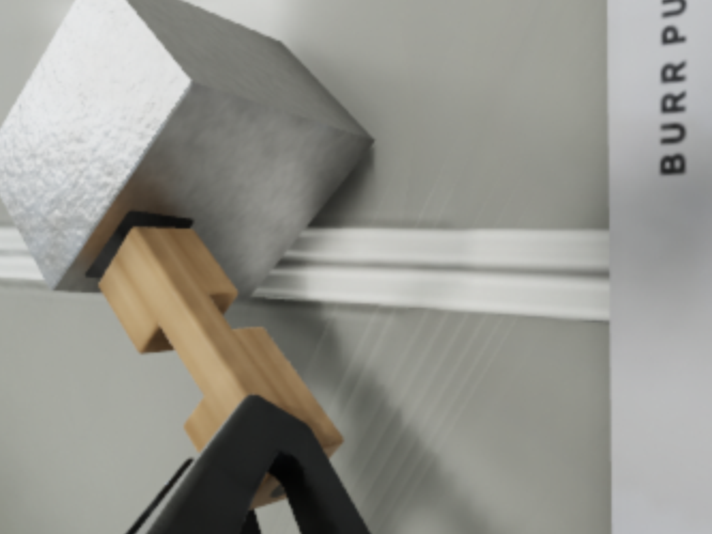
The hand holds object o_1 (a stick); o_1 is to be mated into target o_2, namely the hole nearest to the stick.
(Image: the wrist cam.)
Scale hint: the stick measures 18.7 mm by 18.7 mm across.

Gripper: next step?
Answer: Roll the stick 5 degrees clockwise, as seen from its tail end. Then push it straight in.
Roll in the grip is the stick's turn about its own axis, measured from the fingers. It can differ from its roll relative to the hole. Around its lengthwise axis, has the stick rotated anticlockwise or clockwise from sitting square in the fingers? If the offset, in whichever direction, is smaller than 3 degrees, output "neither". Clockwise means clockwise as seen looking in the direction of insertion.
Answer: Anticlockwise
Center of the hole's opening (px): [140, 247]
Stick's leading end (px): [145, 255]
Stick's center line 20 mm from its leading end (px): [187, 318]
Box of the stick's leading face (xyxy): [95, 224, 194, 285]
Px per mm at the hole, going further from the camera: 2.5
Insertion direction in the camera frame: [-0.51, -0.67, 0.54]
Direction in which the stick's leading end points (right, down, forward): [-0.52, -0.66, 0.53]
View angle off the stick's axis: 56 degrees
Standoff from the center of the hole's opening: 0.002 m
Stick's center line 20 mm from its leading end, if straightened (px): [185, 319]
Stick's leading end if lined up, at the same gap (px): [144, 254]
